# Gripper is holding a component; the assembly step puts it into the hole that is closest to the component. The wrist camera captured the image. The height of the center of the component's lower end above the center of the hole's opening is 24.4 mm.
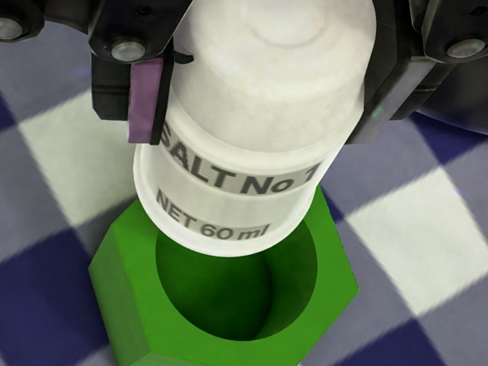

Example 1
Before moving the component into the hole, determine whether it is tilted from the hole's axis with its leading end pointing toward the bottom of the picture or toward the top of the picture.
Down

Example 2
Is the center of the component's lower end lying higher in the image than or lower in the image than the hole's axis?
Higher

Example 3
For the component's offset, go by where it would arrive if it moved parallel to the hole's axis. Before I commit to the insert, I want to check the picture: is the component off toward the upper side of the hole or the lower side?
It's off toward the upper side in the picture.

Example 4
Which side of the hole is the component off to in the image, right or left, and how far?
Left, 10.1 mm

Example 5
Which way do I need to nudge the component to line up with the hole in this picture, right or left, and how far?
Right, 10.1 mm

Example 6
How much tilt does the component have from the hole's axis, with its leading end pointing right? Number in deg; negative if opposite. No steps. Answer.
8

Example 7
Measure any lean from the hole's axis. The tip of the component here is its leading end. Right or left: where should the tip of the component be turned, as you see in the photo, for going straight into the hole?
left
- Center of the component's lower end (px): (223, 169)
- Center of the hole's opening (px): (237, 257)
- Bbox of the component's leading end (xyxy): [133, 88, 314, 257]
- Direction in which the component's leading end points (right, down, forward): [0.00, 0.30, 0.95]
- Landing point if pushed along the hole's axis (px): (198, 200)
